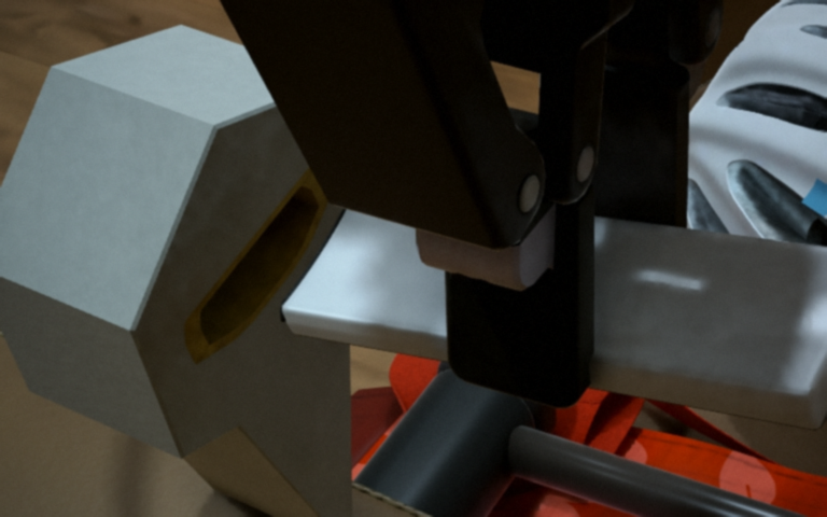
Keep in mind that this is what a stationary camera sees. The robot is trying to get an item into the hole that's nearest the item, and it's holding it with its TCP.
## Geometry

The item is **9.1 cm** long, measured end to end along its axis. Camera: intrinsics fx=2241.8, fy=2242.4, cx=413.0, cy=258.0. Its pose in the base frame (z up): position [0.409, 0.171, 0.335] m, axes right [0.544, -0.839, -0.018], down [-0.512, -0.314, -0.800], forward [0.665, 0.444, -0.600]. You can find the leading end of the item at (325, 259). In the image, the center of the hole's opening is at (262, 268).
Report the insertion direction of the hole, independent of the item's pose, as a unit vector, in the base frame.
[0.00, 1.00, 0.00]
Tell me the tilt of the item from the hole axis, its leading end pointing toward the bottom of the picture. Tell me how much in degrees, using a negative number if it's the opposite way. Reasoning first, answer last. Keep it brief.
Leading end at (325, 259)
50 mm back along its center line: (599, 302)
If it were straight, that would be at (591, 361)
The difference has a component of 56.7 px toward the top of the picture
At about 6.51 px/mm, that's 56.7 / 6.51 = 8.7 mm
Its tail end leans asin(8.7 / 50) = 10° that way, so its leading end points toward the bottom of the picture
Answer: 10
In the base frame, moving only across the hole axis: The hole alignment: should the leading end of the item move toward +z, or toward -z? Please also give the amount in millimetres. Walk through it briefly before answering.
Move toward the bottom of the picture ≈ 5.3 mm, along [-0.69, 0.00, -0.73]
Move away from the viewer ≈ 20.7 mm, along [0.73, 0.00, -0.69]
z: 5.3 × -0.73 + 20.7 × -0.69 = -18.2 mm
Answer: 18.2 mm -z
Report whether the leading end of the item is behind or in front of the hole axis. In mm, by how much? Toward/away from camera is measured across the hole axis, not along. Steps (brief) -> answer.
Leading end at (325, 259), hole at (262, 268)
Gap along the axis ≈ 22.4 mm
Pushed straight in, it lands at (216, 217)
Its miss has a component of 61.2 px toward the viewer
Scale that way ≈ 2.96 px/mm
Offset = 61.2 / 2.96 = 20.7 mm
Answer: 20.7 mm in front
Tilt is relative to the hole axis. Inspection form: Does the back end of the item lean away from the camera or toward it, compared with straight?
The back end leans 4° toward the camera.
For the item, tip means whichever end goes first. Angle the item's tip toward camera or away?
toward
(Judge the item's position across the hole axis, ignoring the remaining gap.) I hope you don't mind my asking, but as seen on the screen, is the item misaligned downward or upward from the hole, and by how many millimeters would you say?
Upward, 5.3 mm
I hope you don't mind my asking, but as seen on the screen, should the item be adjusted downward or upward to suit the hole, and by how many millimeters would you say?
Downward, 5.3 mm
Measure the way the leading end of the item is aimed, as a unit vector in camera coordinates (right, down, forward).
[-0.86, -0.13, 0.50]
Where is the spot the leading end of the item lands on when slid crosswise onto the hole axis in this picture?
(367, 309)
